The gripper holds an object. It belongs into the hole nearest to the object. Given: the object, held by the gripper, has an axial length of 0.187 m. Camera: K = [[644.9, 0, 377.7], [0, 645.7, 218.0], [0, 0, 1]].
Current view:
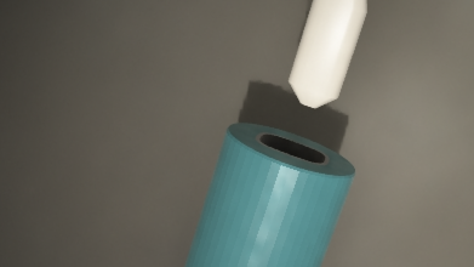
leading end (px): [308, 104]
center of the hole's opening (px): [293, 148]
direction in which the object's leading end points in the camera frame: [-0.34, 0.88, 0.33]
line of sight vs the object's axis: 78.1°
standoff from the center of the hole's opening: 9.9 mm
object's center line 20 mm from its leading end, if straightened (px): [337, 20]
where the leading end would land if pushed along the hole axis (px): [295, 143]
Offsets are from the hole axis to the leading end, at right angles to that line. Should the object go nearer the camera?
Yes
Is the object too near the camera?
No
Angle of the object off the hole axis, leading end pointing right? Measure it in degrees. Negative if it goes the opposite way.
0.9
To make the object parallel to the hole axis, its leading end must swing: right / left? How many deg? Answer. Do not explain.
left, 0.9°
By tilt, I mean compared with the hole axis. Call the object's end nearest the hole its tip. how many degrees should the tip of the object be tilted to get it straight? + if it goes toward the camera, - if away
+2.7°
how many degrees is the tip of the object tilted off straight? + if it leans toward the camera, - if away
-2.7°
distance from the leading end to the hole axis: 5.2 mm
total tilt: 2.8°
